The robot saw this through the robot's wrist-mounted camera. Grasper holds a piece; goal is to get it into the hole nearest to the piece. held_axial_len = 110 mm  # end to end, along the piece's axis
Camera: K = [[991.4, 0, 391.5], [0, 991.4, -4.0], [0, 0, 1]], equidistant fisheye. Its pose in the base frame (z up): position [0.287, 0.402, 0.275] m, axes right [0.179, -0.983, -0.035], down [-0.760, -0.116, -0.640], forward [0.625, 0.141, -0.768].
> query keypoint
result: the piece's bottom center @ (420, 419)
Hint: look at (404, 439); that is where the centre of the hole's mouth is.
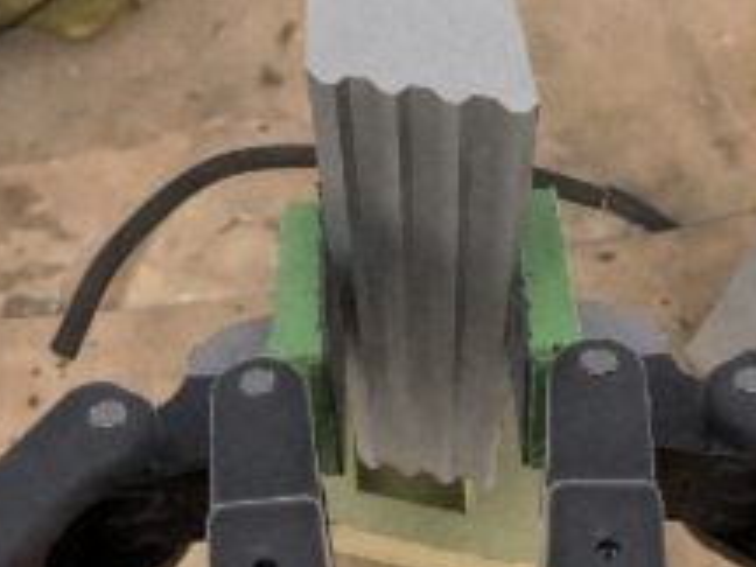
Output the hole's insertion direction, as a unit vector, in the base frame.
[0.00, 0.00, -1.00]

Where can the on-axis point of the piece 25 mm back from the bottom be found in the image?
(419, 360)

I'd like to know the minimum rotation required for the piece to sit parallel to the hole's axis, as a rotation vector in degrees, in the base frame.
[2, -11, 0]

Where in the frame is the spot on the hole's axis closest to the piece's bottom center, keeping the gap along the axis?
(403, 421)

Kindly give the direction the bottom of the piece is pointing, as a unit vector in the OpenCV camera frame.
[0.03, 0.78, 0.62]

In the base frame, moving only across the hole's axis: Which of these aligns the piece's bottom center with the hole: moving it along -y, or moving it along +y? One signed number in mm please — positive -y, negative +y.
-3.5

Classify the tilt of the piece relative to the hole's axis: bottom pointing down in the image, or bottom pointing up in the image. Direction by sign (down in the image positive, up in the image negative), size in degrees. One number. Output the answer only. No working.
12

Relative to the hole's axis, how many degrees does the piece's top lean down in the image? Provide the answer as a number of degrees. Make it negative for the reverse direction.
-12

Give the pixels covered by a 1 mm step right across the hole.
4.4

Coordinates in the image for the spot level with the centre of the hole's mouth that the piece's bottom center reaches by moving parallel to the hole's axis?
(421, 437)
